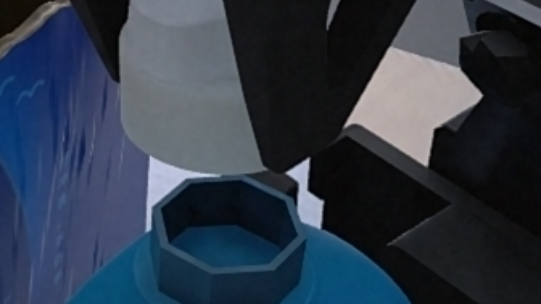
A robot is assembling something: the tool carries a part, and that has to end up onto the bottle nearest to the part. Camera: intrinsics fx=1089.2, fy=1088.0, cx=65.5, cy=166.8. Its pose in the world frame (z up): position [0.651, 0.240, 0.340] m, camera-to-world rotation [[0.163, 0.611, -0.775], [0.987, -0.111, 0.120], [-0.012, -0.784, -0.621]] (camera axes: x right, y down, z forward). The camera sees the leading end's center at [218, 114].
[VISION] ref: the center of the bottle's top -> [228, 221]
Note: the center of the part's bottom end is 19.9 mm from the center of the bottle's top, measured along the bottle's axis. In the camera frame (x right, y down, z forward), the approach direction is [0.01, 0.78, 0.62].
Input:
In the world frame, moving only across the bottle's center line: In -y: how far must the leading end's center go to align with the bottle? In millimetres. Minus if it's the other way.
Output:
-2.1
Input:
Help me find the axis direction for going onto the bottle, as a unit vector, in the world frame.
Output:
[0.00, 0.00, -1.00]
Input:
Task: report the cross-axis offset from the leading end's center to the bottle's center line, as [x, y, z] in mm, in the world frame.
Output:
[4.0, 2.1, 0.0]
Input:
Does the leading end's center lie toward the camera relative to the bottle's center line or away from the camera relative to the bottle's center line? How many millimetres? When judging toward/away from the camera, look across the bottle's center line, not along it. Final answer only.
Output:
Away, 3.1 mm
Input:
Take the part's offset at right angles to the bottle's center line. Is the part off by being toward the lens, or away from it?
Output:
Away from the lens, 3.1 mm.
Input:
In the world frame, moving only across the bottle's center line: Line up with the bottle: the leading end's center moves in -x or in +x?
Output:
+x
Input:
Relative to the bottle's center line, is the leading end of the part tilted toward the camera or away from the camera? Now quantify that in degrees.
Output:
0°
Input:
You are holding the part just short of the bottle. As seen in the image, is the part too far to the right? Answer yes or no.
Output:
No
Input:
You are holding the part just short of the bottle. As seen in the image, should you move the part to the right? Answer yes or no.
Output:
Yes
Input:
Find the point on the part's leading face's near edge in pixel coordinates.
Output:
[211, 174]
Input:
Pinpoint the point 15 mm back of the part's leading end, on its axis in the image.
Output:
[224, 34]
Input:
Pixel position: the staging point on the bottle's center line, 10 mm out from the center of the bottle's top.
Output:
[233, 176]
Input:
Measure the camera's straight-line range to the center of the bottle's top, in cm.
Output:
18.8 cm
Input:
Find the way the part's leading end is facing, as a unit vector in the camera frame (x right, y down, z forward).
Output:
[0.02, 0.79, 0.61]
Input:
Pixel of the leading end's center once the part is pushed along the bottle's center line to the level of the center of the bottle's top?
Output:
[210, 208]
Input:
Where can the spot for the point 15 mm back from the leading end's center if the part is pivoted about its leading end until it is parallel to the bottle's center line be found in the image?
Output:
[225, 35]
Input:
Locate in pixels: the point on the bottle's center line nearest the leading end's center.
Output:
[238, 128]
